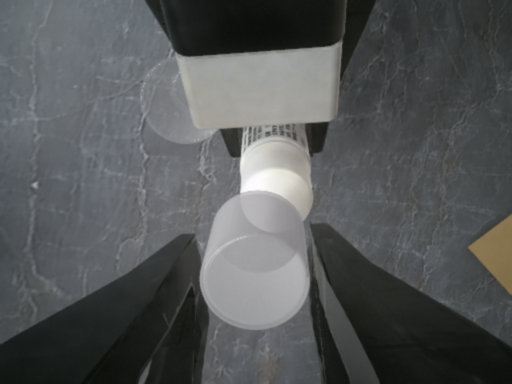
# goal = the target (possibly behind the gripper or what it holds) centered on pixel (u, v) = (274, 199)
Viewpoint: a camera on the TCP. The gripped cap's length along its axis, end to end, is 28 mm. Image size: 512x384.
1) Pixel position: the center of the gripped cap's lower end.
(258, 233)
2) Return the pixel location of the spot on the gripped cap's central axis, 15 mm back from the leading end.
(256, 258)
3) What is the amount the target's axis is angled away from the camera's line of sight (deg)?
21.1
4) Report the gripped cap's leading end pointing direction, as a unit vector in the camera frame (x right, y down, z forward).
[0.03, -0.34, 0.94]
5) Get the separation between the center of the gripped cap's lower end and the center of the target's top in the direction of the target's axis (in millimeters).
20.9
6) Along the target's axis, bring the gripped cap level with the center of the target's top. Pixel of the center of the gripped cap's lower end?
(260, 205)
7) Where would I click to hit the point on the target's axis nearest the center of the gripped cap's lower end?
(274, 227)
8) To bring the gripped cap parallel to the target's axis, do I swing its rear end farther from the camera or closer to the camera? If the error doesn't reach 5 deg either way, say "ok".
ok
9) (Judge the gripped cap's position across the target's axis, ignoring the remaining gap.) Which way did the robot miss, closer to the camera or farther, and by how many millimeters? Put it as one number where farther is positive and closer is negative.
+2.3 mm
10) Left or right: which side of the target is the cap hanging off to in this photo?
left
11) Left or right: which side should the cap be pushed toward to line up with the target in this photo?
right
